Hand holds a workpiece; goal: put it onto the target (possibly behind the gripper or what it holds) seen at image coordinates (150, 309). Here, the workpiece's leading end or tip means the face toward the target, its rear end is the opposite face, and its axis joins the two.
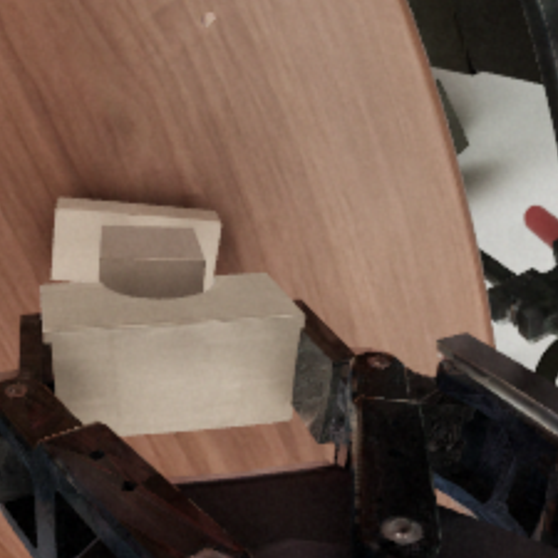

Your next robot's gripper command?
Tilt the workpiece's rear end 7° left, pivoting on its leading end. Move the workpiece 1 mm left and 3 mm toward the camera. Then slide it straight on.
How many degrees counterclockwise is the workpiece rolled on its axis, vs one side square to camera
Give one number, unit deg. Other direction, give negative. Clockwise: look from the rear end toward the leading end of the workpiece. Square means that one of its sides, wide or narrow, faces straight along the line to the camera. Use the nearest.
-22
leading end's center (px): [156, 328]
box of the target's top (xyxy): [95, 257, 207, 358]
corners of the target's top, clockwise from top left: [97, 257], [207, 259], [198, 358], [95, 356]
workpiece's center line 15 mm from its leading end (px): [166, 353]
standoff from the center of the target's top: 6 mm
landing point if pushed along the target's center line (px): [154, 319]
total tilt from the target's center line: 7°
